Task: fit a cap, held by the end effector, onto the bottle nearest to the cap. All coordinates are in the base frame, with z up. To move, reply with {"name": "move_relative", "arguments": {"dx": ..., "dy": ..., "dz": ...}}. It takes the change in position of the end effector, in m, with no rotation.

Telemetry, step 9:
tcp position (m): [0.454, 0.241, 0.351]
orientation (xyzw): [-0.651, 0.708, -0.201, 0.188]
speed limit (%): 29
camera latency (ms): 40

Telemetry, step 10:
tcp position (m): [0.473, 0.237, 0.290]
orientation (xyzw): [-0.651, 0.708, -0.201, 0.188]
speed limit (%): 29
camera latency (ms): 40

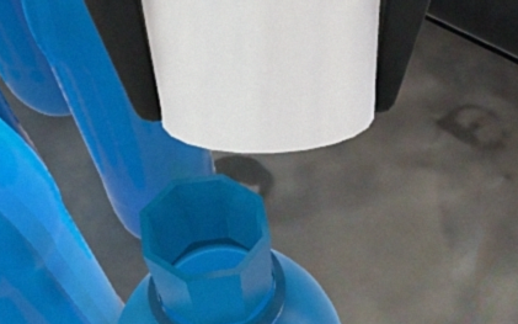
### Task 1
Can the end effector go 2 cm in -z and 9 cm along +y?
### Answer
{"name": "move_relative", "arguments": {"dx": 0.000, "dy": 0.090, "dz": -0.020}}

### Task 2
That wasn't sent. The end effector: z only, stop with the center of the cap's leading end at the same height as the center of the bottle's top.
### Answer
{"name": "move_relative", "arguments": {"dx": 0.000, "dy": 0.000, "dz": -0.027}}
